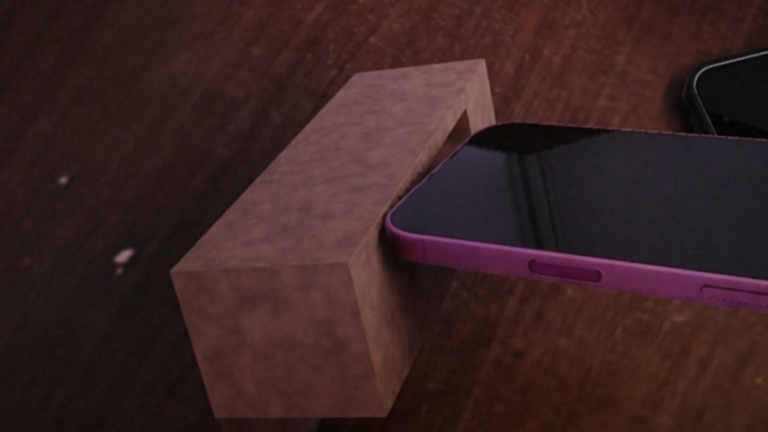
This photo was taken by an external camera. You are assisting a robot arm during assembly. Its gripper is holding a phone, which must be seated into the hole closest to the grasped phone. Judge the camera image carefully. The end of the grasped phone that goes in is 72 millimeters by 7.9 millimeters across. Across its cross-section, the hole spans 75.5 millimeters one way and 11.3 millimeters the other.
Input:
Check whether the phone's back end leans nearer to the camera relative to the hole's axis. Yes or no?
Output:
yes

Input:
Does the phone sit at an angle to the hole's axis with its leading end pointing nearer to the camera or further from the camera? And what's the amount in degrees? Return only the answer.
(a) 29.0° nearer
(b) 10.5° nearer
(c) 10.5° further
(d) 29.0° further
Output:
c

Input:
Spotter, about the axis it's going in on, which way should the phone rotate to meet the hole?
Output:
Clockwise

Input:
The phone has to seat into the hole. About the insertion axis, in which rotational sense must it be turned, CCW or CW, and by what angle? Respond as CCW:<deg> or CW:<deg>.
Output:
CW:1.8

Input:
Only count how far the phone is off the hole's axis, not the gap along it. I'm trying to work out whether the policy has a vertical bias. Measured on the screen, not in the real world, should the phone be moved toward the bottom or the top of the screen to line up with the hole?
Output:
Top

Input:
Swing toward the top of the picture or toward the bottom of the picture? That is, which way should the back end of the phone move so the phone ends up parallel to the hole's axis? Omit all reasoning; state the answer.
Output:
up

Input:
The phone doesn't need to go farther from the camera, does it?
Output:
Yes, it does.

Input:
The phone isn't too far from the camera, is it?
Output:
No, it isn't.
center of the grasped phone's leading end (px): x=433, y=181
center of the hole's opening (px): x=441, y=169
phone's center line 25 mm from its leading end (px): x=517, y=190
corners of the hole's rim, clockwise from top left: x=466, y=107, x=472, y=139, x=411, y=243, x=403, y=205
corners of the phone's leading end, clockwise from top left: x=379, y=217, x=477, y=126, x=479, y=150, x=384, y=243
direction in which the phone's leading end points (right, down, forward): [-0.86, -0.11, 0.50]
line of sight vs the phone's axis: 62.5°
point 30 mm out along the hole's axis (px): x=540, y=161
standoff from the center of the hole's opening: 6.1 mm
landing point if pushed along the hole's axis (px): x=412, y=183
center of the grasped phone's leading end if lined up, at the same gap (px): x=460, y=167
